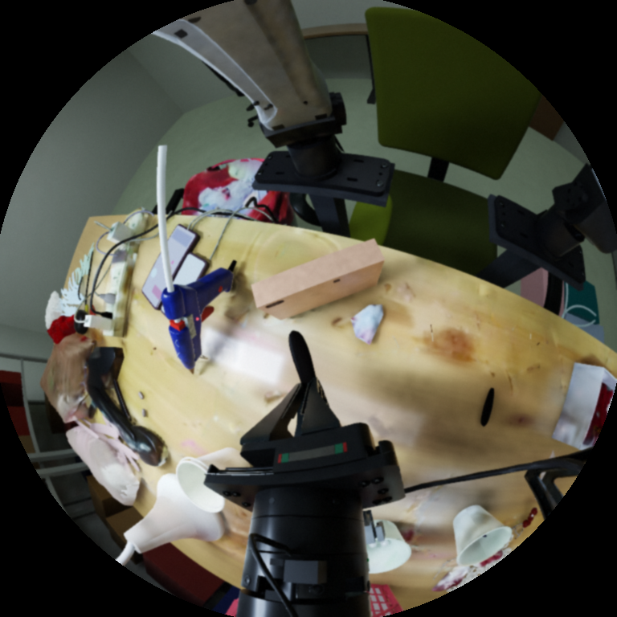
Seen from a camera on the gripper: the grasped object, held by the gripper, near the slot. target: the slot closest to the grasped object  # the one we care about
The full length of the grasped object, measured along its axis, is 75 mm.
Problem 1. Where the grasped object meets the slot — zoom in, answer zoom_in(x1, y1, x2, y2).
zoom_in(200, 270, 330, 400)
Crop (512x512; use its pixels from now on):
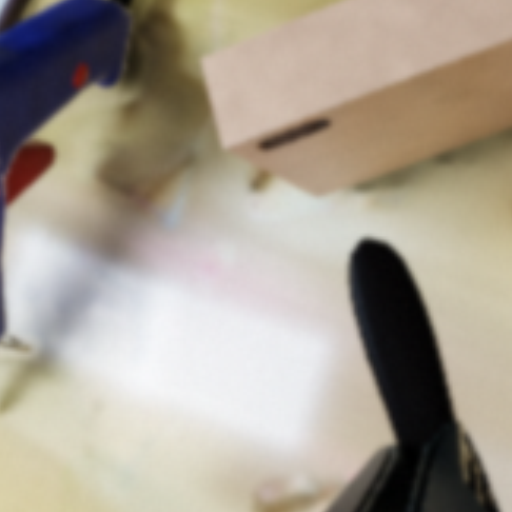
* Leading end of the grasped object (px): [366, 238]
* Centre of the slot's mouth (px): [293, 134]
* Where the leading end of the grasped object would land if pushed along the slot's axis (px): [331, 123]
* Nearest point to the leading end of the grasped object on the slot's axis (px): [327, 250]

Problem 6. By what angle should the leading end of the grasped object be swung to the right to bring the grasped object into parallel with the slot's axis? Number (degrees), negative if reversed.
-1

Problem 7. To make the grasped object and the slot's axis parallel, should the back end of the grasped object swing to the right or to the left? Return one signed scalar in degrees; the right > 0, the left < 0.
1

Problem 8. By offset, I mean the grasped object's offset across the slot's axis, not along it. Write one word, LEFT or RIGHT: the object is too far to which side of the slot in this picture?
RIGHT

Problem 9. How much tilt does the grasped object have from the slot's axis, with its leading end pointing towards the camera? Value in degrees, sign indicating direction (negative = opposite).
3
